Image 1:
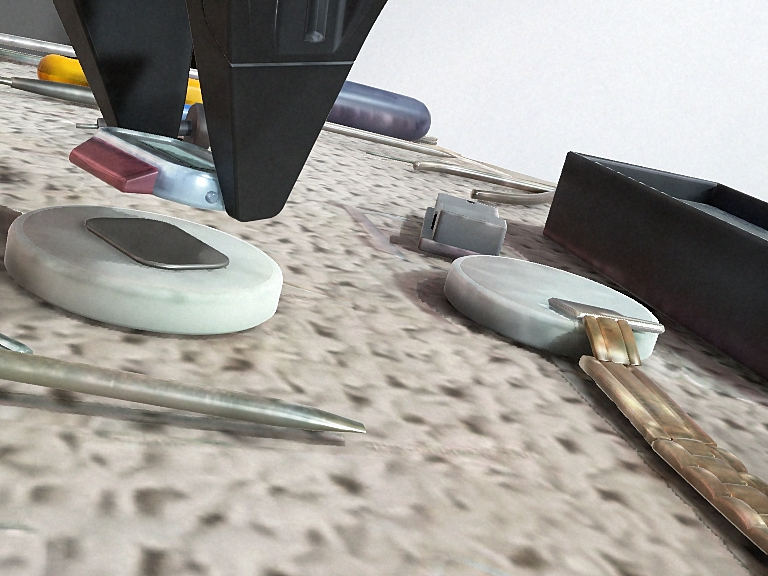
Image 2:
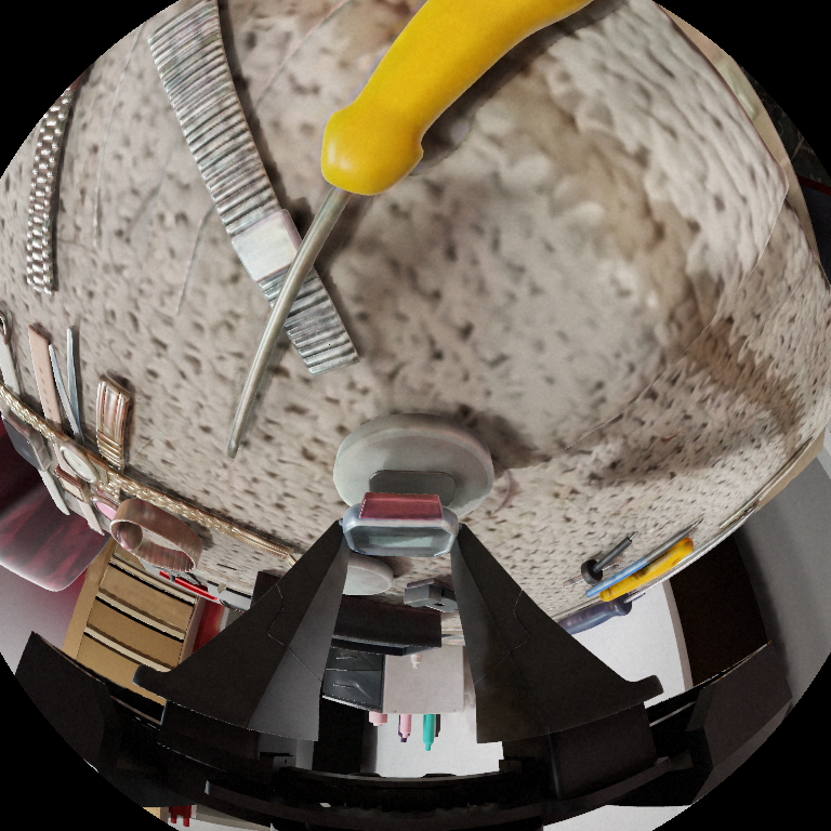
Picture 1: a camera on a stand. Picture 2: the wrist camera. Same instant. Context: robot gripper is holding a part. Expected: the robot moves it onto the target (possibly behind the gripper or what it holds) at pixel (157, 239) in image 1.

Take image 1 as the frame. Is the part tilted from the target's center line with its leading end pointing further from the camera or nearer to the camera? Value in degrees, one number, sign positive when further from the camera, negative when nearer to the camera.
-3
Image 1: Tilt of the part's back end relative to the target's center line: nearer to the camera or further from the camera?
further
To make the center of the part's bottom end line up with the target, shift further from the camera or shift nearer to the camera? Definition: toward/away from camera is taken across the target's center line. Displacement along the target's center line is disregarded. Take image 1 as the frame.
further
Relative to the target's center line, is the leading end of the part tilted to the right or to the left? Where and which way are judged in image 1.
left
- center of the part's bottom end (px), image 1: (175,188)
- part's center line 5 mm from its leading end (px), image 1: (181,165)
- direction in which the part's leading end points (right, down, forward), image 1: [-0.30, 0.93, 0.21]
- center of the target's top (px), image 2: (411,492)
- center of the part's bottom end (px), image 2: (400,521)
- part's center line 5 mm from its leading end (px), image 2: (400,536)
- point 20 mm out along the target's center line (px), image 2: (411,544)
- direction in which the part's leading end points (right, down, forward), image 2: [0.00, -0.72, 0.69]
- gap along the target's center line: 0.0123 m
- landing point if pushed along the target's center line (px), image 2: (401,491)
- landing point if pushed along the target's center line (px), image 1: (164,245)
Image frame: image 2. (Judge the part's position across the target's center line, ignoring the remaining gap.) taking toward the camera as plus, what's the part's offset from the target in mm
+0.7 mm
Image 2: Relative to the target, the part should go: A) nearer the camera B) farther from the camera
B
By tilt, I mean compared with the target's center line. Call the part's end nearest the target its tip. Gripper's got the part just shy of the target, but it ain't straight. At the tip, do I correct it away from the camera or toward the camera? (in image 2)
Away
